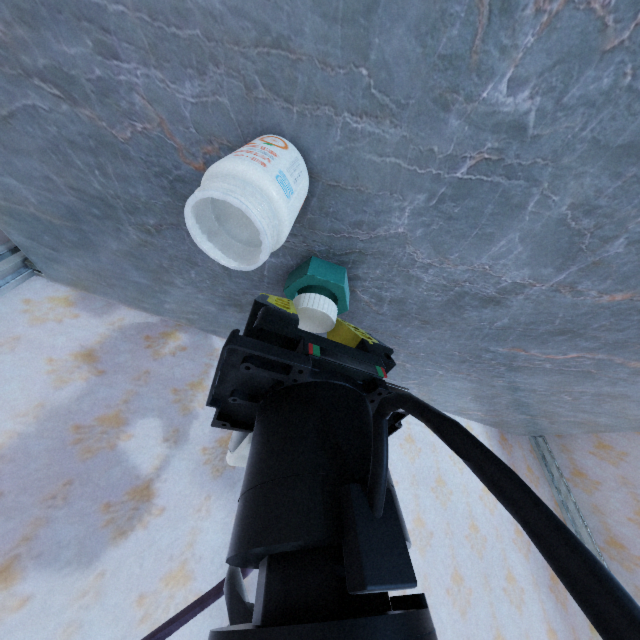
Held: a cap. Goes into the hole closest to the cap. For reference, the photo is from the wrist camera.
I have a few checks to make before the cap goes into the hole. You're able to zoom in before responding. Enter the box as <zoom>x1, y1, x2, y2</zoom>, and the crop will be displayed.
<zoom>280, 230, 380, 330</zoom>
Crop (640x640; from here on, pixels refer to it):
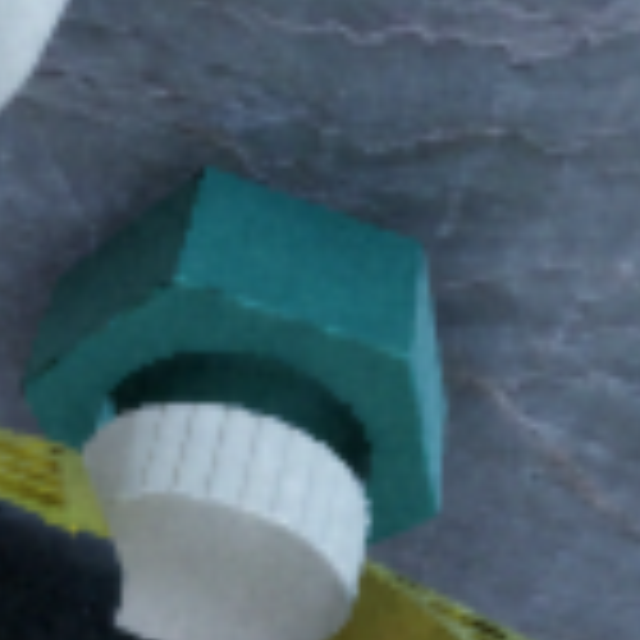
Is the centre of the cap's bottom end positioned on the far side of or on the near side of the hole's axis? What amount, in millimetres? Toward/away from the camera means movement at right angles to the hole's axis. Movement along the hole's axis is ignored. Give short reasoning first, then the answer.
Leading end at (223, 499), hole at (234, 454)
Gap along the axis ≈ 15.1 mm
Pushed straight in, it lands at (238, 423)
Its miss has a component of 31.1 px to the near side
Scale that way ≈ 4.5 px/mm
Offset = 31.1 / 4.5 = 6.9 mm
Answer: Near side, 6.9 mm
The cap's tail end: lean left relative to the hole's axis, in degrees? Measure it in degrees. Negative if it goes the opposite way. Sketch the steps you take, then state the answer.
Leading end at (223, 499)
10 mm back along its center line: (209, 557)
If it were straight, that would be at (212, 553)
The difference has a component of 2.1 px left
At about 7.24 px/mm, that's 2.1 / 7.24 = 0.3 mm
Its tail end leans asin(0.3 / 10) = 2° that way, so its leading end points right
Answer: 2
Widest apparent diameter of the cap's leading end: 293 px
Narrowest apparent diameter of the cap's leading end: 168 px
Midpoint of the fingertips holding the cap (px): (198, 536)
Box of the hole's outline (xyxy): [99, 351, 370, 541]
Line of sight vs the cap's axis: 55°
